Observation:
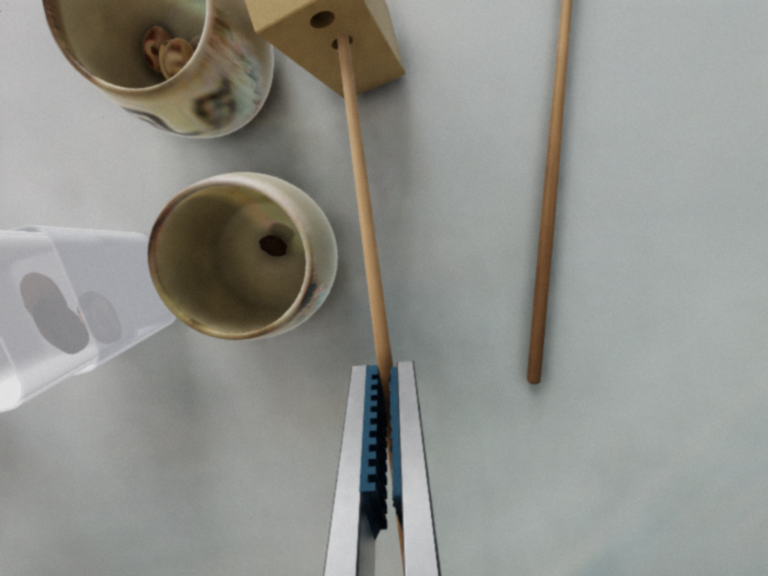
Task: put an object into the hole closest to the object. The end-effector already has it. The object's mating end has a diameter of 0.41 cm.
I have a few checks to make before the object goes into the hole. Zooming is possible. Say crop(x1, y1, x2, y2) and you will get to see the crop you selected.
crop(240, 0, 390, 150)
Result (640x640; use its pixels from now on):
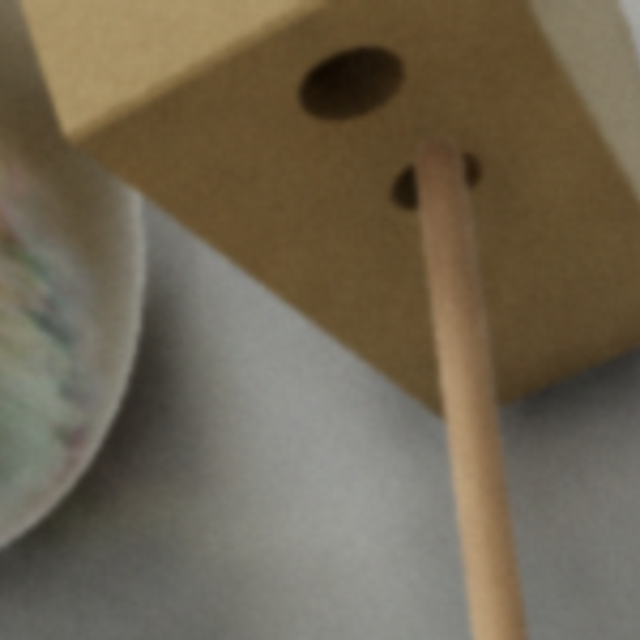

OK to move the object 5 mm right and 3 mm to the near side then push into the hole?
No. That move goes the wrong way. Swing the object's tail end 9° right and 3° to the far side, pivoting on its leading end. Shift the object 5 mm left and 3 mm to the near side. Then push it straight in.

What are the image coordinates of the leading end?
x=436, y=142

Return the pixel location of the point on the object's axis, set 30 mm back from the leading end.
x=488, y=542

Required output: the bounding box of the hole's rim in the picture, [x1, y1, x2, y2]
[298, 47, 404, 120]

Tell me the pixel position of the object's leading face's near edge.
x=432, y=127

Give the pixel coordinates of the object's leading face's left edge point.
x=412, y=145

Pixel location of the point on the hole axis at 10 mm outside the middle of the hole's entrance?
x=393, y=223

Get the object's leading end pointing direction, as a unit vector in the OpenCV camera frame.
[-0.13, -0.99, -0.12]

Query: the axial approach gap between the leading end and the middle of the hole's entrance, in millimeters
4 mm

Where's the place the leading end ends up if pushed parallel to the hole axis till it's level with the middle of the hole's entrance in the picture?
x=419, y=85
